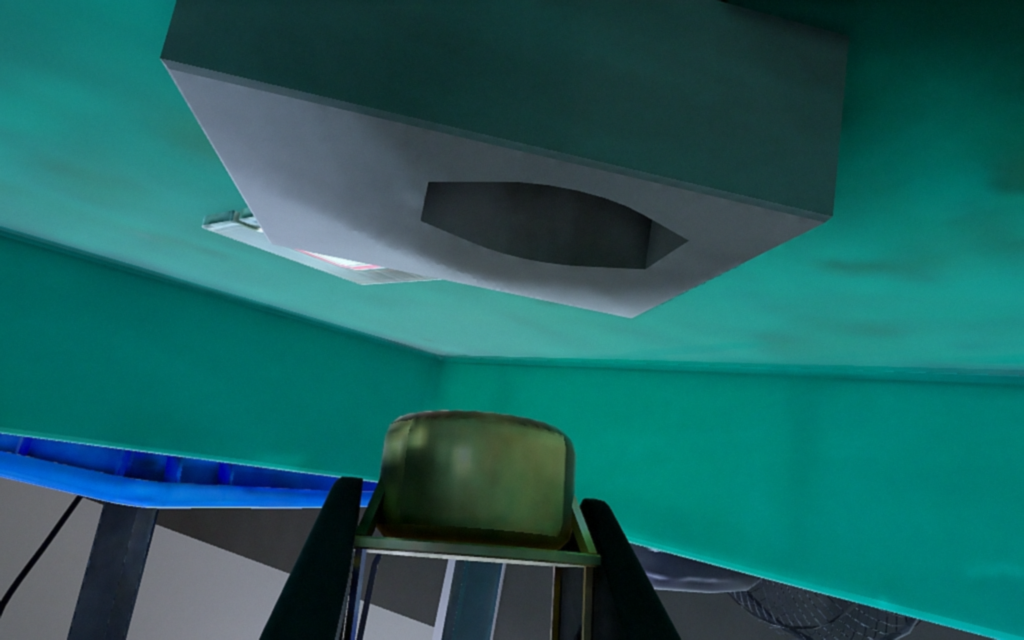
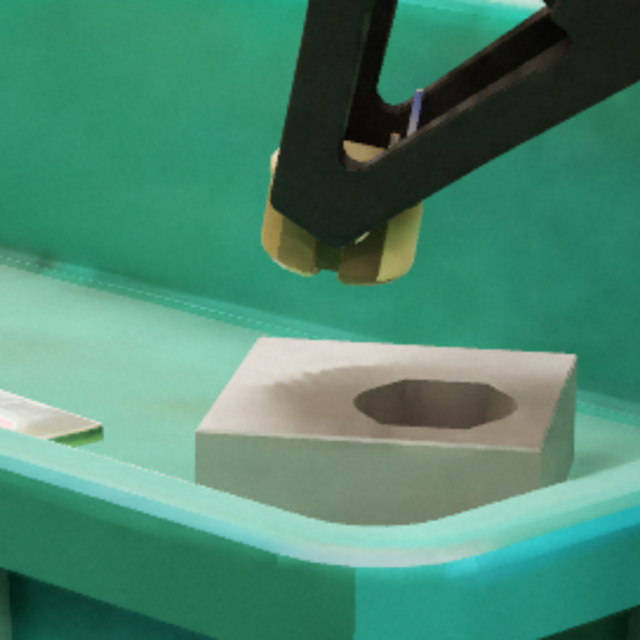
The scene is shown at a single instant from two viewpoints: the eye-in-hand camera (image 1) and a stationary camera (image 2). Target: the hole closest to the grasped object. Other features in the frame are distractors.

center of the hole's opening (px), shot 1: (547, 230)
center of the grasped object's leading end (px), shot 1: (480, 426)
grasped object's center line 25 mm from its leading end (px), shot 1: (464, 620)
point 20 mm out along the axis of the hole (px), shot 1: (519, 393)
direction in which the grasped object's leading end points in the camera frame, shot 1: [0.07, -0.94, 0.33]
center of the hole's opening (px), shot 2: (435, 403)
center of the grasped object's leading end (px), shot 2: (334, 263)
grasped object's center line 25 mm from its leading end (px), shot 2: (358, 127)
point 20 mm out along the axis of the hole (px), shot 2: (438, 292)
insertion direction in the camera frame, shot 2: [-0.01, 0.96, 0.26]
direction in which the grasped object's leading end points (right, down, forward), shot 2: [-0.16, 0.92, 0.35]
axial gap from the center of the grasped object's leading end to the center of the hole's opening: 23.7 mm
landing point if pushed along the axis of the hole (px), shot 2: (332, 395)
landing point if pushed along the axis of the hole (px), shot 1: (509, 263)

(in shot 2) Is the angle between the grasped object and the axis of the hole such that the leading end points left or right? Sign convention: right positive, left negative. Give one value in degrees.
-9

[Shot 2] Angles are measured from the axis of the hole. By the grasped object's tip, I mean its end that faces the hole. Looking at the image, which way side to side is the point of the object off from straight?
Left

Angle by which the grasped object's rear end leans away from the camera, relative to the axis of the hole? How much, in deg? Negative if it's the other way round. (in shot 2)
-5

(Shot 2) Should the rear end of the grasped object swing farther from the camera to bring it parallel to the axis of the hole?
yes

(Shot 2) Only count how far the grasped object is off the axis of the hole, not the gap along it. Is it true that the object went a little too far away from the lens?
Yes

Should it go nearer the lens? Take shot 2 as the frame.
Yes

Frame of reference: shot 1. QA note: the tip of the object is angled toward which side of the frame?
Left
